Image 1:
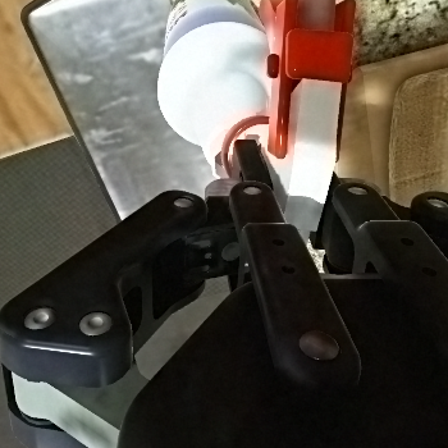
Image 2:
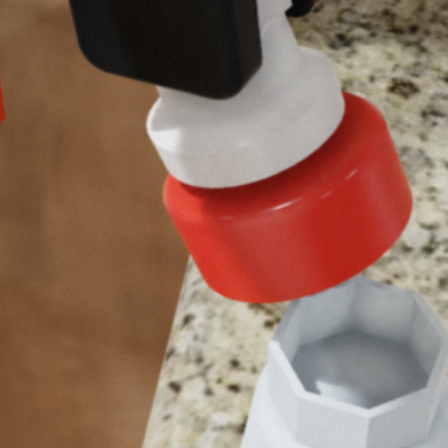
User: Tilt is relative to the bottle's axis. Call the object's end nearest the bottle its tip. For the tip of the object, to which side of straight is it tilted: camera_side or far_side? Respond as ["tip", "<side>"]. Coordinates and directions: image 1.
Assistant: ["tip", "far_side"]
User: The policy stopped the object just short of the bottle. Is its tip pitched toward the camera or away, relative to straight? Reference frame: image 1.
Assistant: Its tip is pitched away from the camera.
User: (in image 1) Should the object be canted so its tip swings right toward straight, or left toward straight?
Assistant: Right
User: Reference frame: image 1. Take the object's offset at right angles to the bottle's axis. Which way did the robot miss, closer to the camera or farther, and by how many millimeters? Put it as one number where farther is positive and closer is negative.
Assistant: -10.7 mm
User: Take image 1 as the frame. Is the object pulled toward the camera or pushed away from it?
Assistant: pulled
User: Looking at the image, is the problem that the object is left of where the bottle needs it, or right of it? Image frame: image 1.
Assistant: It's right of it.
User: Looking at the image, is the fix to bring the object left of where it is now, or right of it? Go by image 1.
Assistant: The fix is to bring it left.
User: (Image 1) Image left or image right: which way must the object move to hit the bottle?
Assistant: Image left
